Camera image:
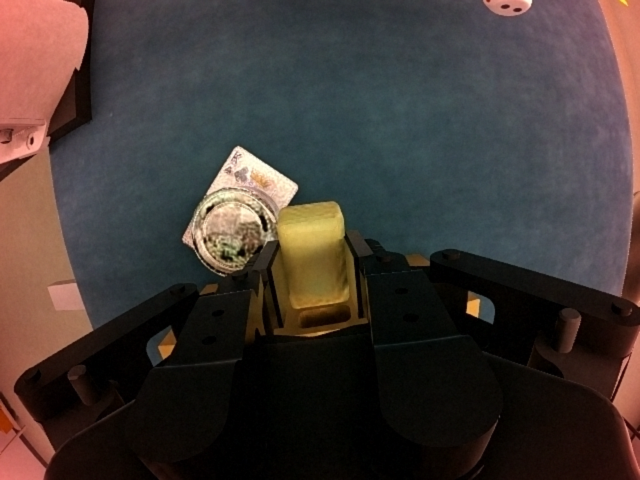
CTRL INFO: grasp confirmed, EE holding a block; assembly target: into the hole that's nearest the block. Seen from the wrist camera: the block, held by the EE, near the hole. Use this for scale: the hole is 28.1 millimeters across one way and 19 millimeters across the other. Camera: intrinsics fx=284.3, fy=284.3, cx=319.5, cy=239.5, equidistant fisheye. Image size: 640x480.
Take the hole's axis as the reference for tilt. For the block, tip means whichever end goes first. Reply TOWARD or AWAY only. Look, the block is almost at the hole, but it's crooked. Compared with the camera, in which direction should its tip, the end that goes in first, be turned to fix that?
TOWARD
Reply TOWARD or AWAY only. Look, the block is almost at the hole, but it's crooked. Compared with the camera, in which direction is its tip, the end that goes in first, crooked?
AWAY
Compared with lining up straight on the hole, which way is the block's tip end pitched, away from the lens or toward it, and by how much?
Away from the lens, 10°
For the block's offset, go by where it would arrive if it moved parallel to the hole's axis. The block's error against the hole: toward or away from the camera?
Toward
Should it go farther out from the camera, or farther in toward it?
Farther out from the camera, 12 mm.
